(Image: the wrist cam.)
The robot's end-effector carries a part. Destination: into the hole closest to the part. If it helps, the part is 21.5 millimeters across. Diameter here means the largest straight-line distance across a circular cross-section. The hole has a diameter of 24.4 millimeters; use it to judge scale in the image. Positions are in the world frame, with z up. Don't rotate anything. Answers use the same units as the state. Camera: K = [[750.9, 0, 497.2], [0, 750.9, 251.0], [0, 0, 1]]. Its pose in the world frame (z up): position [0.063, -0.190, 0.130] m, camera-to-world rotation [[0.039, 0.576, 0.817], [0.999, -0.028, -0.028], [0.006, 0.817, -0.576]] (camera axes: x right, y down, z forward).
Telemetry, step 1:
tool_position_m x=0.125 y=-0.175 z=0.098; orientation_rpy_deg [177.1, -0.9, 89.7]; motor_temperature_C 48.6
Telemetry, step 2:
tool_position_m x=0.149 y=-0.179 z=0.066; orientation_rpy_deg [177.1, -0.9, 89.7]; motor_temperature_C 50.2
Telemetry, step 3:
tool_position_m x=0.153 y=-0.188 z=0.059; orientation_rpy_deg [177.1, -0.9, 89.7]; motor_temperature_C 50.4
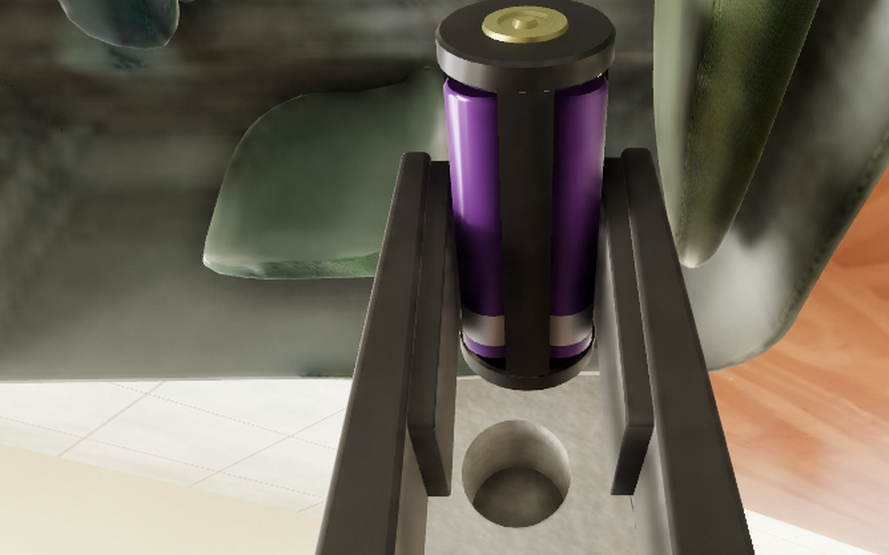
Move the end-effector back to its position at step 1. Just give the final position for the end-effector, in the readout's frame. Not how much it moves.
x=0.125 y=-0.175 z=0.098
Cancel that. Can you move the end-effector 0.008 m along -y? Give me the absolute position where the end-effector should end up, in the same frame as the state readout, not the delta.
x=0.153 y=-0.196 z=0.059
